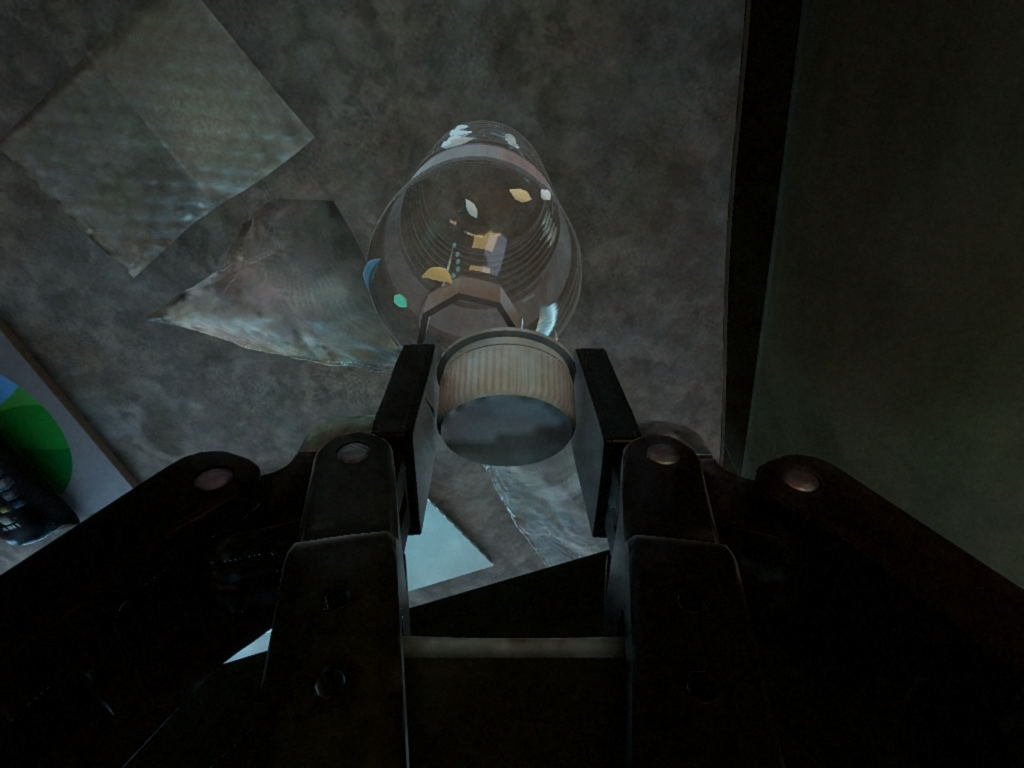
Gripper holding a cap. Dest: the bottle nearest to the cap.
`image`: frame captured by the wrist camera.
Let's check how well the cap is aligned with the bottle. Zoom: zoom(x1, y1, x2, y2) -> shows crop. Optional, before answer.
zoom(300, 180, 650, 530)
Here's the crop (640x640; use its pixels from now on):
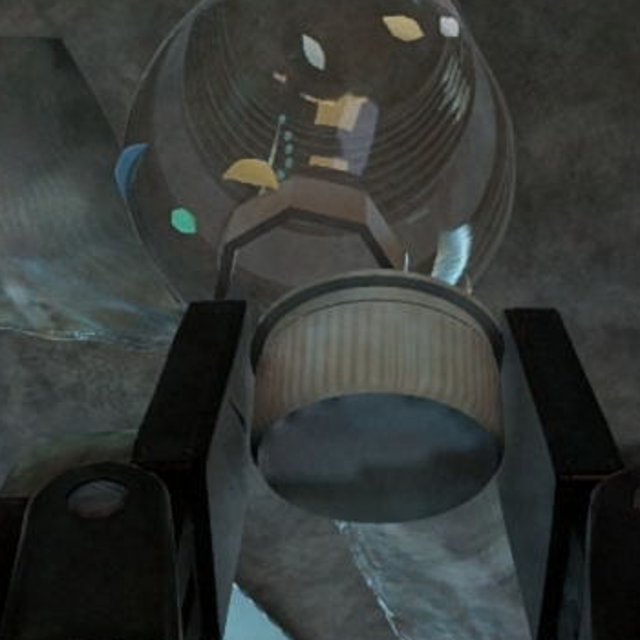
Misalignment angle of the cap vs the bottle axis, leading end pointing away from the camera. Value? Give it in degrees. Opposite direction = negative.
-22
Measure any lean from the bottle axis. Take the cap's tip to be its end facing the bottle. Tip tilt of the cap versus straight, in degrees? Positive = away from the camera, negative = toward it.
-22°
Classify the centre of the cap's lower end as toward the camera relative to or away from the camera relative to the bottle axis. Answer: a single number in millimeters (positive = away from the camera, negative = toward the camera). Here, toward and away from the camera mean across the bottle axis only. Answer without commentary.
+3.4
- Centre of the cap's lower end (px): (377, 355)
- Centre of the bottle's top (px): (307, 298)
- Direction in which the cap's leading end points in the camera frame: [0.00, -0.79, 0.62]
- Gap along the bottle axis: 7.9 mm
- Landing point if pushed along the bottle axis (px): (377, 325)
